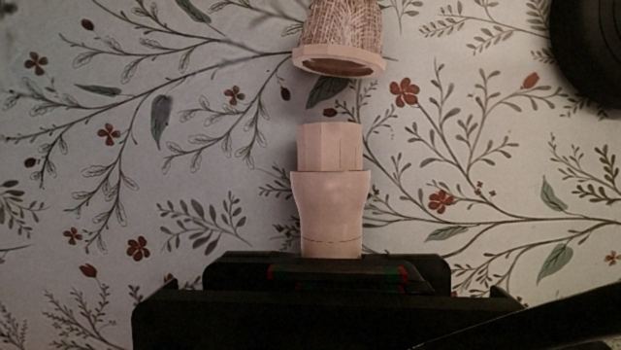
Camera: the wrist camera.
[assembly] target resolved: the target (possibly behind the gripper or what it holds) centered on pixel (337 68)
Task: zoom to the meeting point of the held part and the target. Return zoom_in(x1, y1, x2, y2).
zoom_in(130, 10, 470, 350)
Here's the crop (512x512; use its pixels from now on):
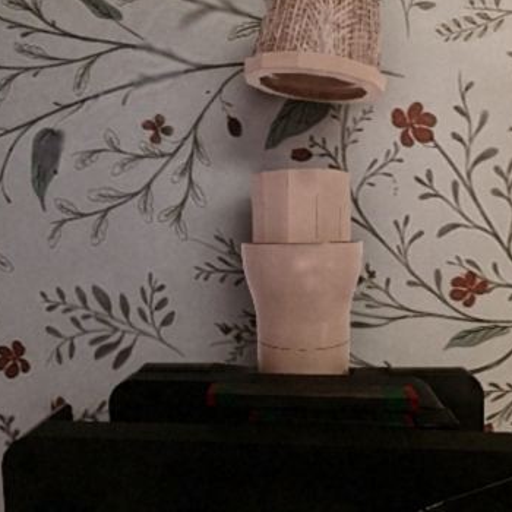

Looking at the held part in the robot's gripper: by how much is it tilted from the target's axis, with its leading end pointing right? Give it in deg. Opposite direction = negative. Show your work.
Leading end at [300, 175]
50 mm back along its center line: [302, 307]
If it were straight, that would be at [282, 303]
The difference has a component of 20.1 px right
At about 2.58 px/mm, that's 20.1 / 2.58 = 7.8 mm
Its rear end leans asin(7.8 / 50) = 9° that way, so its leading end points left
=> -9

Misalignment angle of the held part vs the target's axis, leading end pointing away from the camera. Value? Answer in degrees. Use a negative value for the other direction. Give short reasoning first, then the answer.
If it were straight, the held part would be seen about 89° from end-on
It's seen about 82° from end-on
Its rear end leans 89 - 82 = 7° closer to the camera, so its leading end points farther from the camera
=> 7

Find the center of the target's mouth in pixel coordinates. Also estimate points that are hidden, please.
[312, 88]

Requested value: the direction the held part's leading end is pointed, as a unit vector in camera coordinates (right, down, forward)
[-0.02, -1.00, -0.04]

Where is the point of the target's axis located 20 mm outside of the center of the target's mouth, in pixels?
[304, 143]

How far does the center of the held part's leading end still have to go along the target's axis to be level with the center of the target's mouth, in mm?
31.9 mm

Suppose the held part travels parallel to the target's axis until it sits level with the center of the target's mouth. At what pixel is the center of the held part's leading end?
[312, 87]
